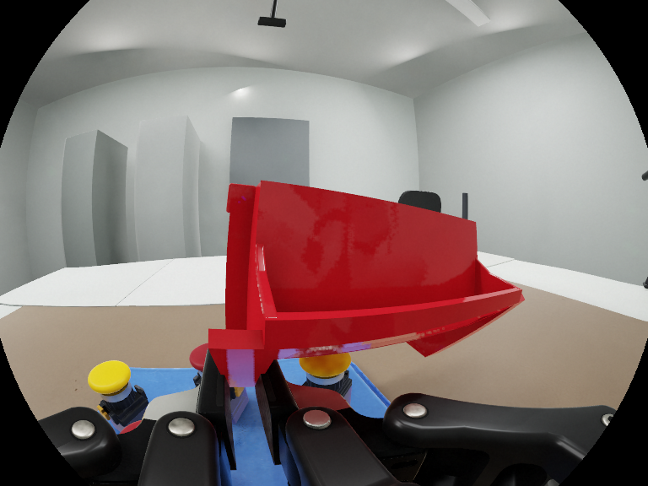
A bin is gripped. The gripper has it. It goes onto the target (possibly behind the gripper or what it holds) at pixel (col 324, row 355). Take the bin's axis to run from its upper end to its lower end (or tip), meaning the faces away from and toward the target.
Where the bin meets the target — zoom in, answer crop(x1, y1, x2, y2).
crop(160, 110, 520, 470)
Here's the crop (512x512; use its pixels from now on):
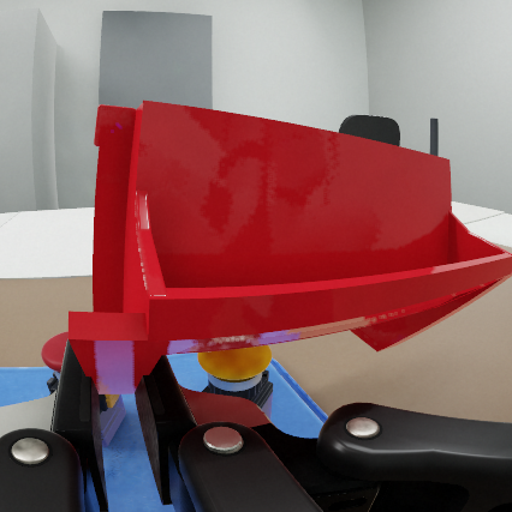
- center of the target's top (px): (234,349)
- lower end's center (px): (212,287)
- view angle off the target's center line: 54 degrees
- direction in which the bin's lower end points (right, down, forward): [-0.13, 0.98, 0.13]
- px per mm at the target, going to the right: 1.9
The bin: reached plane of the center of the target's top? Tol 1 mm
no
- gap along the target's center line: 37.5 mm
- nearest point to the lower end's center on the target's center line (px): (233,287)
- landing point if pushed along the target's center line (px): (215,348)
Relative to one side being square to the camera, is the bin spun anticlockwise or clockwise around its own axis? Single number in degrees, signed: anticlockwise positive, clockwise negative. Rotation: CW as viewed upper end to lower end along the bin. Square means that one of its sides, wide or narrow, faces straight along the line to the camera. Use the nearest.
20
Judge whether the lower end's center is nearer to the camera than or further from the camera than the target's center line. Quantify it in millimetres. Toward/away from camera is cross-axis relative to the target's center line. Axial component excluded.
further, 0.6 mm
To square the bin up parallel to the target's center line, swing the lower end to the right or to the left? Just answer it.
right
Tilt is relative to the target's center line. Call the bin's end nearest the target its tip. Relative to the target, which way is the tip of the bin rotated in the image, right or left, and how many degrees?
Left, 8 degrees
